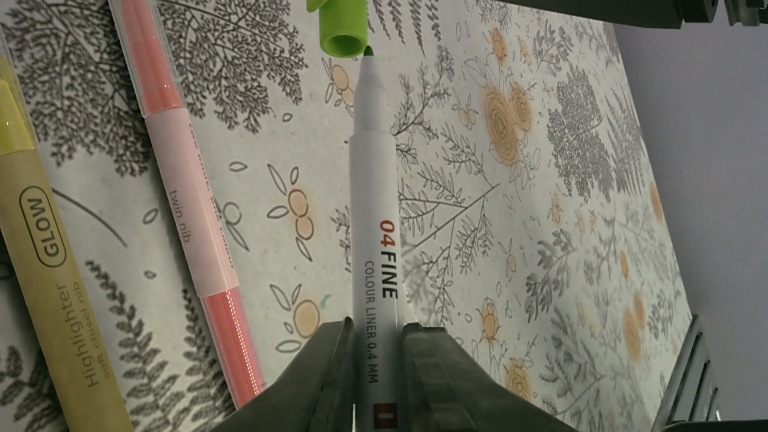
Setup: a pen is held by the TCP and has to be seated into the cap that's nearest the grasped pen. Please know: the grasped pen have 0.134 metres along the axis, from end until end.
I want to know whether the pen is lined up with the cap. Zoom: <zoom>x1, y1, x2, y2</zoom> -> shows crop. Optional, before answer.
<zoom>240, 0, 450, 210</zoom>
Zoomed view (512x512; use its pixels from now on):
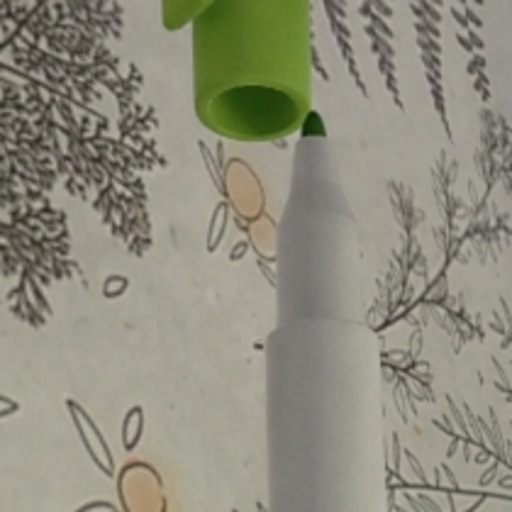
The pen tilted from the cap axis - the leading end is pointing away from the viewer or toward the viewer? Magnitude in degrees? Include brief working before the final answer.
If it were straight, the pen would be seen about 58° from end-on
It's seen about 58° from end-on
Its back end leans 58 - 58 = 0°
=> 0°
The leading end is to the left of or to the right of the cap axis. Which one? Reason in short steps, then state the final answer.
Leading end at (312, 110), cap at (253, 110)
Gap along the axis ≈ 2.0 mm
Pushed straight in, it lands at (312, 92)
Its miss has a component of 59.6 px to the right
Scale that way ≈ 10.65 px/mm
Offset = 59.6 / 10.65 = 5.6 mm
=> right
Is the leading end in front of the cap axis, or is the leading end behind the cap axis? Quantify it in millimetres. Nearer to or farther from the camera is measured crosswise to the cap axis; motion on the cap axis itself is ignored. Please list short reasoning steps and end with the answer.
Leading end at (312, 110), cap at (253, 110)
Gap along the axis ≈ 2.0 mm
Pushed straight in, it lands at (312, 92)
Its miss has a component of 17.0 px toward the viewer
Scale that way ≈ 5.9 px/mm
Offset = 17.0 / 5.9 = 2.9 mm
=> 2.9 mm in front
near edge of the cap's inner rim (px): (251, 85)
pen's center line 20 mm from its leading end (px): (319, 305)
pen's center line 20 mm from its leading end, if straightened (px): (319, 304)
